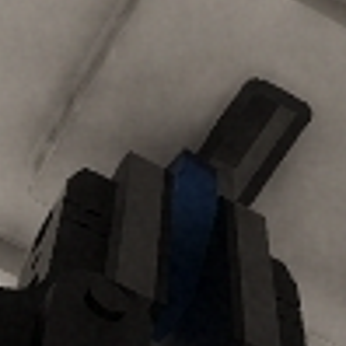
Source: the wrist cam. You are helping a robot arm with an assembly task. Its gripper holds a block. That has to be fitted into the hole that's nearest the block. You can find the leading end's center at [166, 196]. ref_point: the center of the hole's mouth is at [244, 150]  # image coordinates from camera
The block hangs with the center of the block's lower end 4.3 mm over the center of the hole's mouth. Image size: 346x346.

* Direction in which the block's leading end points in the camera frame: [0.03, -0.58, 0.81]
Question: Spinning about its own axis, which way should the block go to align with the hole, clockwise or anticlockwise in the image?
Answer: It should go anticlockwise.
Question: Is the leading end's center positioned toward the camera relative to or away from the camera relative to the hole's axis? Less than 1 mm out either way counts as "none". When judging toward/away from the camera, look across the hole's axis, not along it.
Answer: Away
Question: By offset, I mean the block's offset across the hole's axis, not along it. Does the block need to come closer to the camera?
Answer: Yes.
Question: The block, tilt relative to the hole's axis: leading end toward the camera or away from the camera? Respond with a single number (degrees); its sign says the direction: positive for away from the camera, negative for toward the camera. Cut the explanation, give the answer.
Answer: -1
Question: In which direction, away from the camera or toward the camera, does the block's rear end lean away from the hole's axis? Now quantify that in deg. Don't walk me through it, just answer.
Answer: Away, 1 deg
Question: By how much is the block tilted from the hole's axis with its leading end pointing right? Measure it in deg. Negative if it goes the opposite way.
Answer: -1
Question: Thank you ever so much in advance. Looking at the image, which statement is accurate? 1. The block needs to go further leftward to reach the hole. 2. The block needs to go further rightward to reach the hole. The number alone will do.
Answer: 2
